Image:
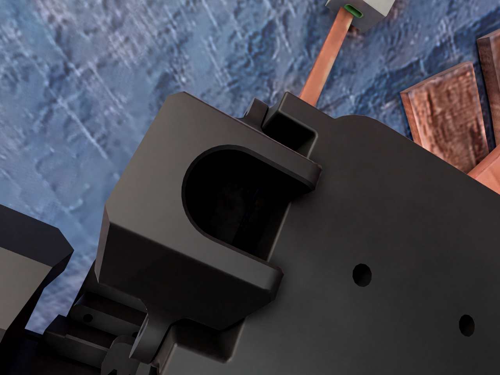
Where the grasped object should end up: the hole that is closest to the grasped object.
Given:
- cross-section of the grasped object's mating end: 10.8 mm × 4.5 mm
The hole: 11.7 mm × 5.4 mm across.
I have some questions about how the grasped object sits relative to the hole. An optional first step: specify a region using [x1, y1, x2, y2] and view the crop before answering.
[300, 0, 400, 100]
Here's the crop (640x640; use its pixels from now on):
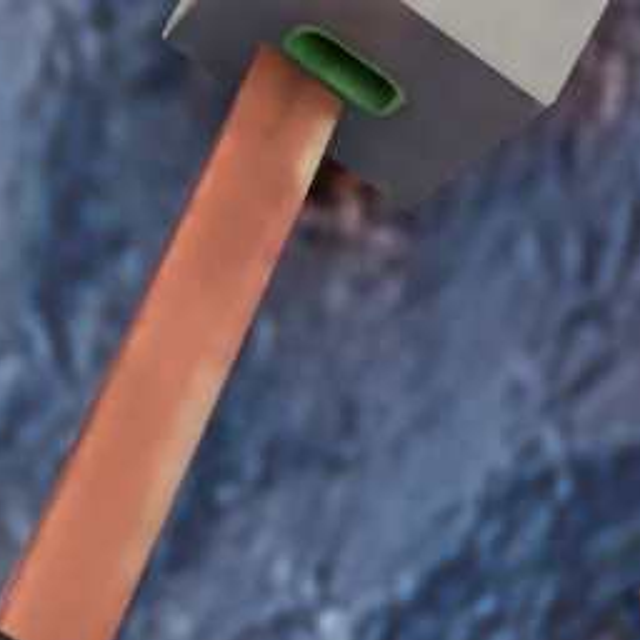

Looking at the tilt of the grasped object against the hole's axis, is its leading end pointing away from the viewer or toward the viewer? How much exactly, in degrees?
away, 14 deg

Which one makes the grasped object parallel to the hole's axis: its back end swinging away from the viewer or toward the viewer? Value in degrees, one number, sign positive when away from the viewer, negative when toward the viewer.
14

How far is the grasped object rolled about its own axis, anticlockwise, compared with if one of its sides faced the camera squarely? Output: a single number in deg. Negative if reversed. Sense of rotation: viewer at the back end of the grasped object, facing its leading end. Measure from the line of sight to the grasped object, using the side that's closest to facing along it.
-16

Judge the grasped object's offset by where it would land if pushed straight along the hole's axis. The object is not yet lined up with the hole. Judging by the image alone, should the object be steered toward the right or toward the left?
Toward the right

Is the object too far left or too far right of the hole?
left

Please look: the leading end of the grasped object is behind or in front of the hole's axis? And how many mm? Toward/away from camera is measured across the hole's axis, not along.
in front, 0.3 mm

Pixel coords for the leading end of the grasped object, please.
(302, 74)

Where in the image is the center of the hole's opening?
(343, 70)

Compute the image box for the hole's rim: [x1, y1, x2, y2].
[292, 31, 396, 110]

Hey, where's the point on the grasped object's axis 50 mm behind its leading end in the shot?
(119, 466)

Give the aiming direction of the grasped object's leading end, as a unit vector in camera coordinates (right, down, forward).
[0.42, -0.88, 0.22]

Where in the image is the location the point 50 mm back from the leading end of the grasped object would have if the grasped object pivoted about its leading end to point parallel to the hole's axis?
(68, 514)

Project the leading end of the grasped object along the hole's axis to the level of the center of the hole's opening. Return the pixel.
(313, 52)
